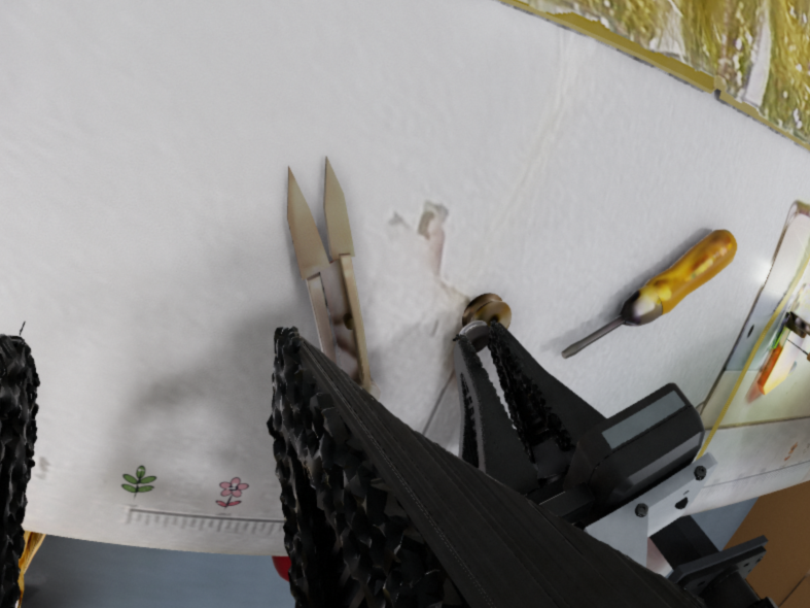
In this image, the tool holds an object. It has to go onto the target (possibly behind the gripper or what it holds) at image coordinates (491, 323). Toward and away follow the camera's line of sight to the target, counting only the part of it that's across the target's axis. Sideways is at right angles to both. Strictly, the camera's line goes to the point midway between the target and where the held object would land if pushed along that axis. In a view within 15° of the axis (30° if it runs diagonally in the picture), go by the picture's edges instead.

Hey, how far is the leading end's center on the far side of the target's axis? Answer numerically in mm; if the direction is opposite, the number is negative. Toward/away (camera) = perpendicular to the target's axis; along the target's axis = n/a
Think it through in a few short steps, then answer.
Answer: Leading end at (472, 335), target at (491, 323)
Gap along the axis ≈ 3.0 mm
Pushed straight on, it lands at (469, 331)
Its miss has a component of 8.6 px nearer to the camera
Scale that way ≈ 1.5 px/mm
Offset = 8.6 / 1.5 = 5.7 mm
Answer: -5.7
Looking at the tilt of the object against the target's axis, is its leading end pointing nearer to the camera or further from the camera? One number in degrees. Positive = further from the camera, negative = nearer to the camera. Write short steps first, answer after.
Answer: If it were straight, the object would be seen about 43° from end-on
It's seen about 50° from end-on
Its tail end leans 50 - 43 = 7° further from the camera, so its leading end points nearer to the camera
Answer: -7
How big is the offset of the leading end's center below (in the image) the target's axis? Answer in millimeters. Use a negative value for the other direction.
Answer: 10.3
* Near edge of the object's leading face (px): (464, 326)
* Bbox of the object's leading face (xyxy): [456, 320, 487, 349]
